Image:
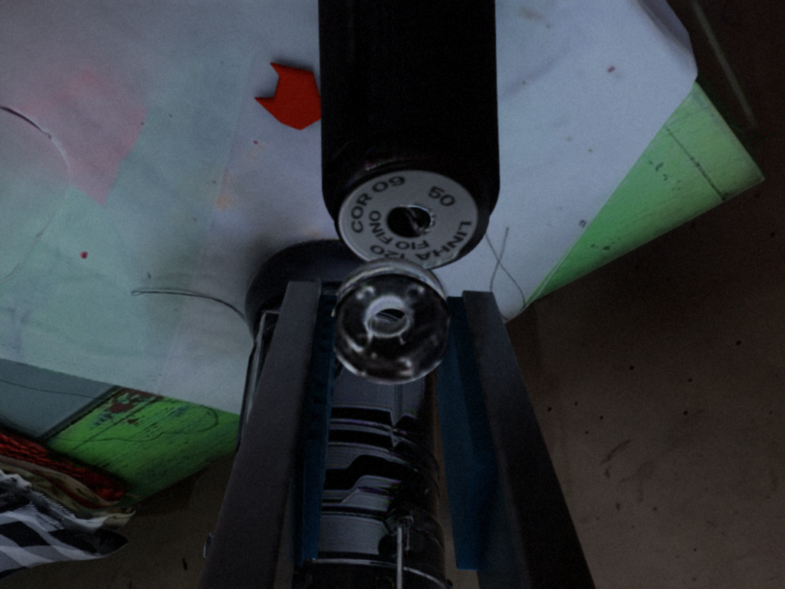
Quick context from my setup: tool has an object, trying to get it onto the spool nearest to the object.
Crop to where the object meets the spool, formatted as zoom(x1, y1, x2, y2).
zoom(250, 90, 550, 390)
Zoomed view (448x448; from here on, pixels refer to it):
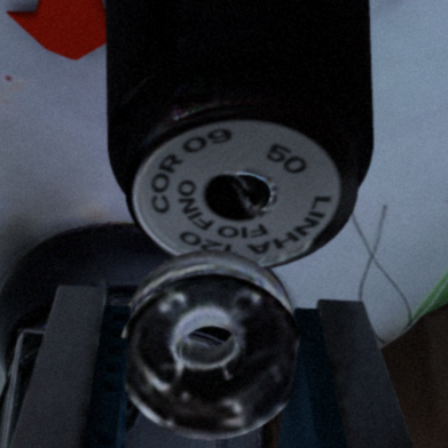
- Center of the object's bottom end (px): (209, 324)
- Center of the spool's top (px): (241, 195)
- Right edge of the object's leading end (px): (292, 323)
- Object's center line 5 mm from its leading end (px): (210, 342)
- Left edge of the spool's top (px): (124, 195)
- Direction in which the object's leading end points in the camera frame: [-0.03, -0.42, 0.91]
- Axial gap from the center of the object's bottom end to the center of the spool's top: 21 mm
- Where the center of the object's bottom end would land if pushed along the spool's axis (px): (210, 207)
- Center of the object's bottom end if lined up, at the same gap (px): (243, 313)
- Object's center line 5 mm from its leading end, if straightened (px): (208, 356)
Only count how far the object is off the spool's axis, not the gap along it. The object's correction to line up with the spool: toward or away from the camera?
Toward
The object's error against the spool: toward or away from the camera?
Away
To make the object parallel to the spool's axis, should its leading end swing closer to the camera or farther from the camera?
Closer
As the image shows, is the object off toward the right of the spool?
No
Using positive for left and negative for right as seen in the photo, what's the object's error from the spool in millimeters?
+4 mm
